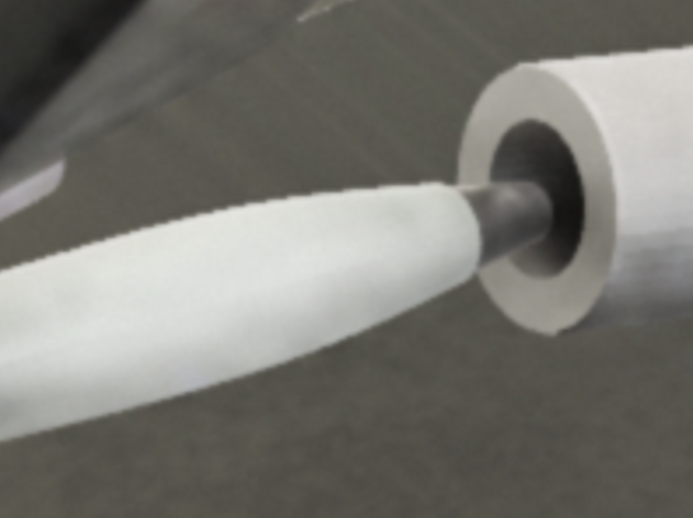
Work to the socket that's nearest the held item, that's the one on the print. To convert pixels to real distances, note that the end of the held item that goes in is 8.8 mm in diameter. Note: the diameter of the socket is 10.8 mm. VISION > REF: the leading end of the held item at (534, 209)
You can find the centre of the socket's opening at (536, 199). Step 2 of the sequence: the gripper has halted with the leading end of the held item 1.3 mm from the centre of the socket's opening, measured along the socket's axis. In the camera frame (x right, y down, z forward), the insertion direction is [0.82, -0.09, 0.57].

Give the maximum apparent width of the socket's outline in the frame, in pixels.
161
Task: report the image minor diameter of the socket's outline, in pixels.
95
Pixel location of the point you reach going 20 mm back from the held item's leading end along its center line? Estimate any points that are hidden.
(319, 269)
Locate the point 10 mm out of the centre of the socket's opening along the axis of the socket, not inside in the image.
(415, 212)
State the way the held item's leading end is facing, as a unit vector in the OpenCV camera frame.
[0.72, -0.19, 0.67]
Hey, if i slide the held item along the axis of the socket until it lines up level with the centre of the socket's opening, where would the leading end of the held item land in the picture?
(549, 208)
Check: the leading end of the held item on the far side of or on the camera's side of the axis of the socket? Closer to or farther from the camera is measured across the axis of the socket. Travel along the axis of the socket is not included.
Camera's side
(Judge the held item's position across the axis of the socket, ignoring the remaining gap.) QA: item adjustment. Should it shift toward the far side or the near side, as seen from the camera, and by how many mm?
Far side, 1 mm
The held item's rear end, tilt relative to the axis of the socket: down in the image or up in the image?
Down
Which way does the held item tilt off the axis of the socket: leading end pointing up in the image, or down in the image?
Up
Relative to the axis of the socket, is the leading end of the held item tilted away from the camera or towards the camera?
Away
